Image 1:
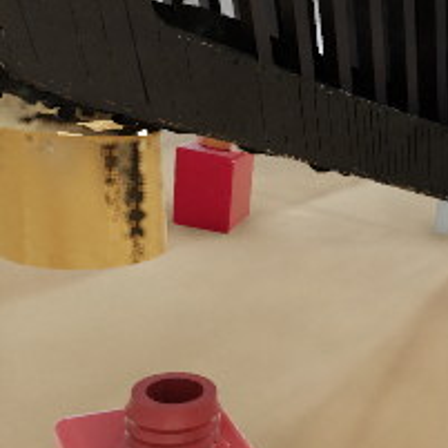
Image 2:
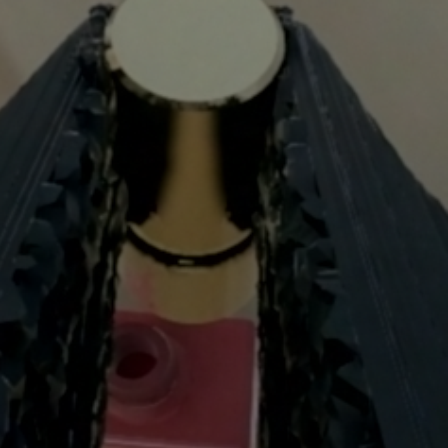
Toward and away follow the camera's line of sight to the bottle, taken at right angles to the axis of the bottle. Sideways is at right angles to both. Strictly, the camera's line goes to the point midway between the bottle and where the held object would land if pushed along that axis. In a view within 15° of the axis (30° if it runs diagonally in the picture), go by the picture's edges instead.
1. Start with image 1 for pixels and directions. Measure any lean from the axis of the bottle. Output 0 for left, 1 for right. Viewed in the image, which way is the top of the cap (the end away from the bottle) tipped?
0

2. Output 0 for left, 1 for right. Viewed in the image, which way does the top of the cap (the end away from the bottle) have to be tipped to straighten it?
1

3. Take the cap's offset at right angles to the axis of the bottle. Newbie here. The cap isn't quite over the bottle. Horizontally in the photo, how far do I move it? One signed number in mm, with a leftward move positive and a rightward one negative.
-9.9 mm

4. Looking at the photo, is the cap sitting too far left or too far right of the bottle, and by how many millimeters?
Too far left, 9.9 mm

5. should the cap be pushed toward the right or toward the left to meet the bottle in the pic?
toward the right

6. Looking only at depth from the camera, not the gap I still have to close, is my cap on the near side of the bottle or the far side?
It's on the far side.

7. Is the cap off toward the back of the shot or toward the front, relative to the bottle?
Toward the back

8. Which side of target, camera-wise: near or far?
Far.
